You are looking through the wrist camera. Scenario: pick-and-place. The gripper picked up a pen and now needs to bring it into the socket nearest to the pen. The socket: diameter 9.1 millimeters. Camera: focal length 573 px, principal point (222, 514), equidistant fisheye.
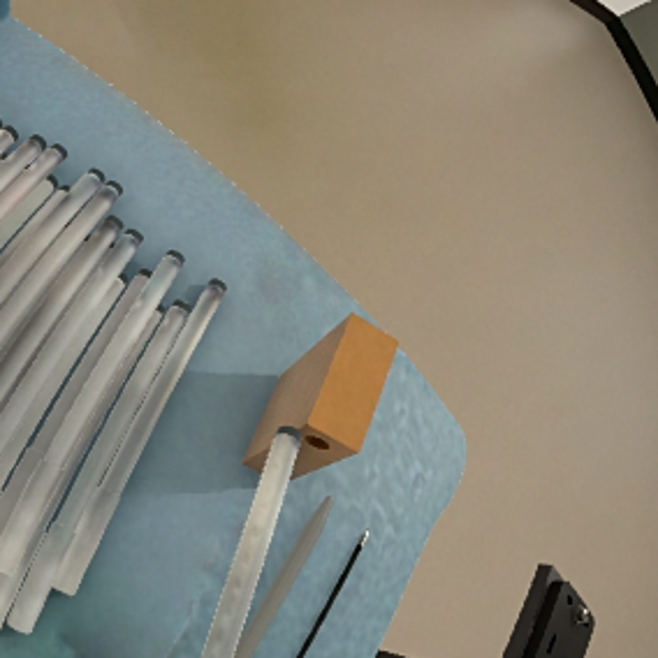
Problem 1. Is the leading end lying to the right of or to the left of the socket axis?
left
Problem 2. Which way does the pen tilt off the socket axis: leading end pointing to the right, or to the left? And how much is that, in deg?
5 degrees left
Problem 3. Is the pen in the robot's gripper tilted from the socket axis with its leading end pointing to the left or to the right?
left
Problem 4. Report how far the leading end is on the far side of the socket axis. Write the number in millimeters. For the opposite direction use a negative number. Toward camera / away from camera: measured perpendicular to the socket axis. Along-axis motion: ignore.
-6.2
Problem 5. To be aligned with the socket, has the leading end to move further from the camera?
yes
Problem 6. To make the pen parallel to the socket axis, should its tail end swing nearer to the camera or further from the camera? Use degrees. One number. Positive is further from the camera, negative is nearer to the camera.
13
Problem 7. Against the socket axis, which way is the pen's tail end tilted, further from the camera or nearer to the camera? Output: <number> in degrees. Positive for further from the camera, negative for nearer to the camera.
-13
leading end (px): (289, 432)
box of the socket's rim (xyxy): [304, 435, 329, 449]
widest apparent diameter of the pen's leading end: 26 px
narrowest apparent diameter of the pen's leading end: 15 px
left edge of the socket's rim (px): (304, 437)
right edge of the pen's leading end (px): (302, 436)
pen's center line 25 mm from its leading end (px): (269, 496)
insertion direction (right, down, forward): [0.40, -0.90, 0.20]
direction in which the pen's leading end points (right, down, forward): [0.30, -0.85, 0.42]
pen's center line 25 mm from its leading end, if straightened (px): (260, 500)
